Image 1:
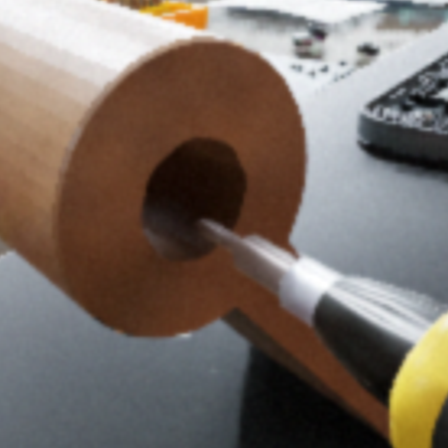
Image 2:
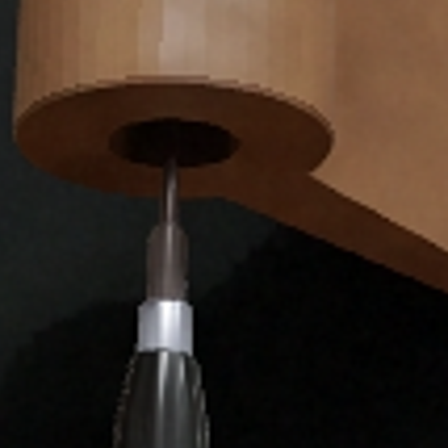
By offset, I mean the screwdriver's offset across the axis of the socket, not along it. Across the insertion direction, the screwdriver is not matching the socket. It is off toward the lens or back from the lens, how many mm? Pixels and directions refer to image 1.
Back from the lens, 1.2 mm.
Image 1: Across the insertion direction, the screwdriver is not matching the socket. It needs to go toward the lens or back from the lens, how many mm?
Toward the lens, 1.2 mm.
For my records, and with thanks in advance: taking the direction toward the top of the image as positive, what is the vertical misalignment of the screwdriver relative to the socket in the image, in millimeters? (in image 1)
-1.8 mm
